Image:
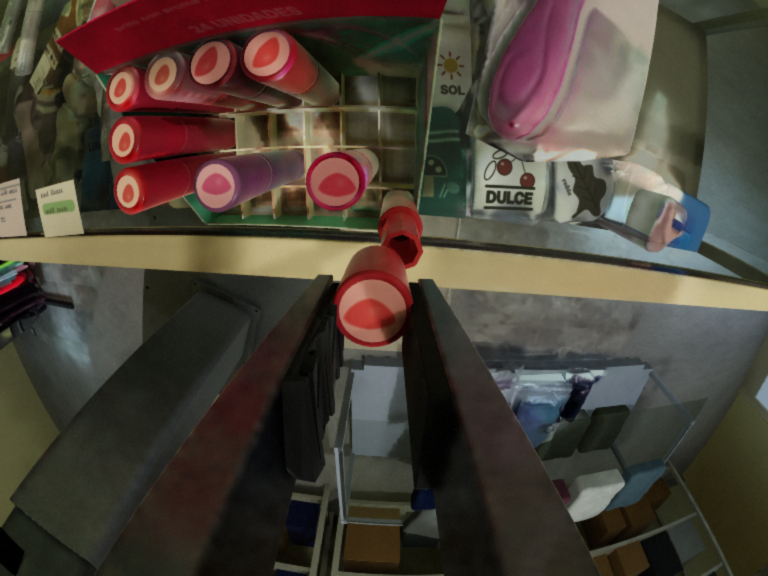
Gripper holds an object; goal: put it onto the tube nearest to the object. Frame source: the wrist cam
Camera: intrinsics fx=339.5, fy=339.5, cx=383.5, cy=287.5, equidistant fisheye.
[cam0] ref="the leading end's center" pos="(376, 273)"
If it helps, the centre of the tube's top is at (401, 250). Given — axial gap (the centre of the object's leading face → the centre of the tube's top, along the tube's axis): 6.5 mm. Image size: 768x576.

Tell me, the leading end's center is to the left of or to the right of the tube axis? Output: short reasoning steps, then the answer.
Leading end at (376, 273), tube at (401, 250)
Gap along the axis ≈ 6.5 mm
Pushed straight on, it lands at (377, 266)
Its miss has a component of 23.5 px left
Scale that way ≈ 3.3 px/mm
Offset = 23.5 / 3.3 = 7.1 mm
=> Left
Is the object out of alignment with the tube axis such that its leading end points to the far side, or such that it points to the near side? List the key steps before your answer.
Leading end at (376, 273)
30 mm back along its center line: (372, 311)
If it were straight, that would be at (368, 327)
The difference has a component of 15.2 px to the near side
At about 4.21 px/mm, that's 15.2 / 4.21 = 3.6 mm
Its tail end leans asin(3.6 / 30) = 7° that way, so its leading end points to the far side
=> Far side
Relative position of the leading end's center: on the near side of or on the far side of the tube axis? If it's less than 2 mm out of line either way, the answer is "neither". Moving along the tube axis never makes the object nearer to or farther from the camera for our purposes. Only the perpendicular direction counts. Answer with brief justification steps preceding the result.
Leading end at (376, 273), tube at (401, 250)
Gap along the axis ≈ 6.5 mm
Pushed straight on, it lands at (377, 266)
Its miss has a component of 16.4 px to the far side
Scale that way ≈ 3.11 px/mm
Offset = 16.4 / 3.11 = 5.3 mm
=> Far side
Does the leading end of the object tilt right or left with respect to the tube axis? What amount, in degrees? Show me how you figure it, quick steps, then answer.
Leading end at (376, 273)
30 mm back along its center line: (372, 311)
If it were straight, that would be at (368, 327)
The difference has a component of 3.2 px right
At about 4.84 px/mm, that's 3.2 / 4.84 = 0.7 mm
Its tail end leans asin(0.7 / 30) = 1° that way, so its leading end points left
=> Left, 1°
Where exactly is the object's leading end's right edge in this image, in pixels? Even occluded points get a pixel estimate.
(405, 275)
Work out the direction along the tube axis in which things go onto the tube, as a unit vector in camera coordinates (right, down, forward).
[0.03, -0.41, 0.91]
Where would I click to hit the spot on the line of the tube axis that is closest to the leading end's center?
(401, 257)
